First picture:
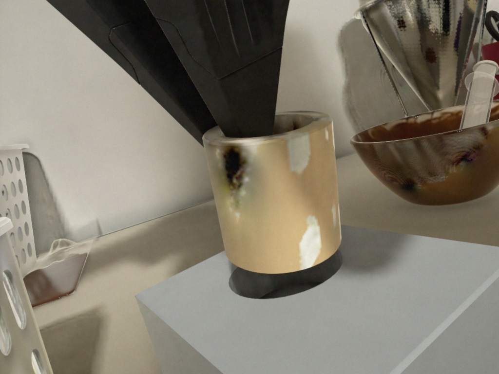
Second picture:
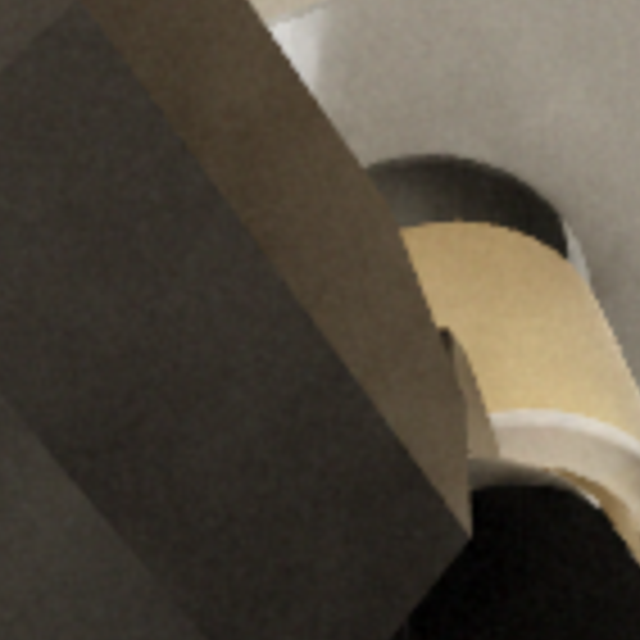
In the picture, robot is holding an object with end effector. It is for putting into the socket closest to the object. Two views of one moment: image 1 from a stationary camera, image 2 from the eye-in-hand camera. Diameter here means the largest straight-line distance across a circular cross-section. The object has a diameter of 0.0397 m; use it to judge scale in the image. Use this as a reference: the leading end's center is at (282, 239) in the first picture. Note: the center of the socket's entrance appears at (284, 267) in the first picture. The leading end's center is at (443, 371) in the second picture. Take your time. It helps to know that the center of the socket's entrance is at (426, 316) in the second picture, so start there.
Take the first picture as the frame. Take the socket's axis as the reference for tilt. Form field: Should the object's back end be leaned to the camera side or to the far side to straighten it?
The back end should be leaned 9° to the far side.
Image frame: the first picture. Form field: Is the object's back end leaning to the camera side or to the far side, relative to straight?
The back end leans 9° to the camera side.
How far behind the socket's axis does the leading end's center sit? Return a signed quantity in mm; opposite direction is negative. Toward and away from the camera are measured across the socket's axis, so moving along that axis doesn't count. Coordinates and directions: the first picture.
-2.4
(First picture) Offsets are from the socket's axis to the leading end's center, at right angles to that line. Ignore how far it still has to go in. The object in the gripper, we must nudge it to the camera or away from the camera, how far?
Away from the camera, 2.4 mm.
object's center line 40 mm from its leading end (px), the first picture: (266, 125)
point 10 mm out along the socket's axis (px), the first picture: (277, 241)
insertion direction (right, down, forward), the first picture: [0.26, 0.95, 0.20]
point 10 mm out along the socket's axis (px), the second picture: (434, 346)
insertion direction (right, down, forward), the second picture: [-0.11, -0.25, 0.96]
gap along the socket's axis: 11.1 mm
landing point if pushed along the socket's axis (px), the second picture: (433, 337)
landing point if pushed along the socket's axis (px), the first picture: (289, 269)
